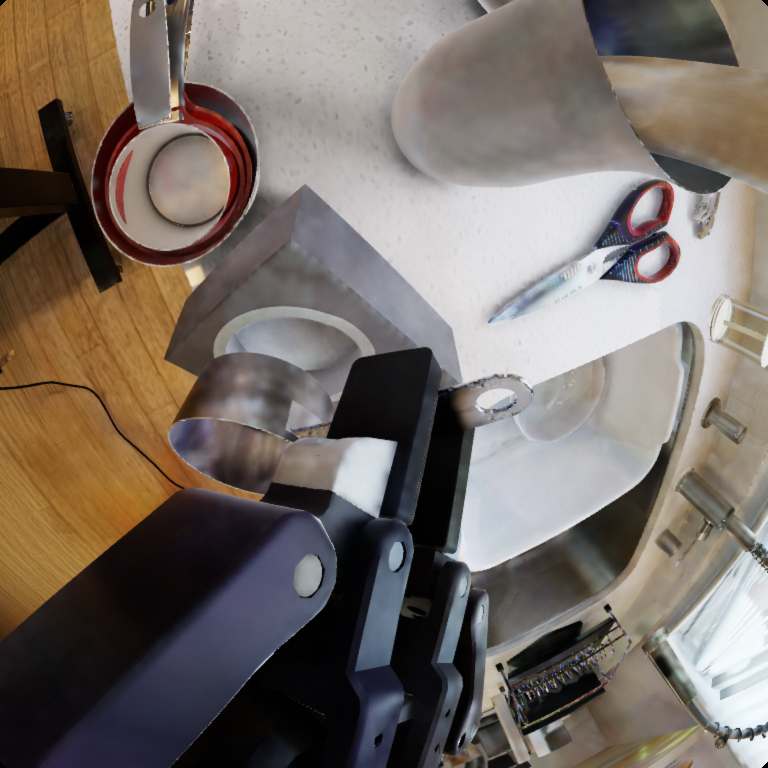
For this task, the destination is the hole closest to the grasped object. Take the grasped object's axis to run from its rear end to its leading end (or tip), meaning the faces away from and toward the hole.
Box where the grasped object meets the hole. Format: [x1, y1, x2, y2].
[140, 220, 450, 530]
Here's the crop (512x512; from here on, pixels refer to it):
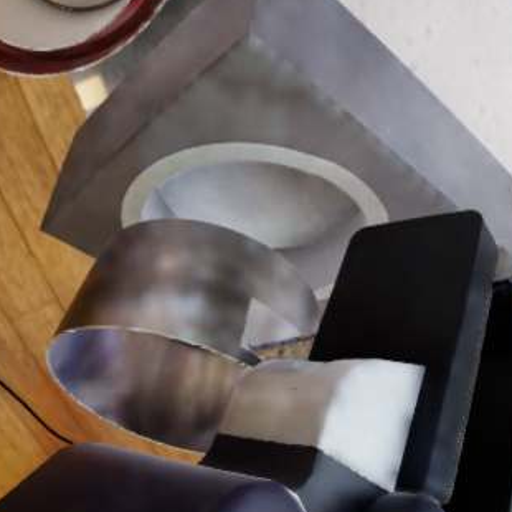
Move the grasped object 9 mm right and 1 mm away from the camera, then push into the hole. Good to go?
Not yet. Tilt the grasped object's rear end 8.1° right and 3.3° away from the camera, pivoting on its leading end. Then make that move, and slide it straight in.
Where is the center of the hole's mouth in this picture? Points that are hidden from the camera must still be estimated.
[254, 238]
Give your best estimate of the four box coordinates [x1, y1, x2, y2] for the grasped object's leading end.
[101, 214, 319, 353]
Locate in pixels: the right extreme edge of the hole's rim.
[366, 253]
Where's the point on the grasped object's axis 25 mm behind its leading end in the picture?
[178, 393]
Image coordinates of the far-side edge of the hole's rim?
[244, 295]
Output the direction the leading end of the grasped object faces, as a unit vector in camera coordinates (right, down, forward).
[0.07, -0.78, 0.62]
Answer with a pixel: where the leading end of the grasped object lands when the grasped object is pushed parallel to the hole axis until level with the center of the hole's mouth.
[216, 230]
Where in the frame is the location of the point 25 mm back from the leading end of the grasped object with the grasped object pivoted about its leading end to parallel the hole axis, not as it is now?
[195, 399]
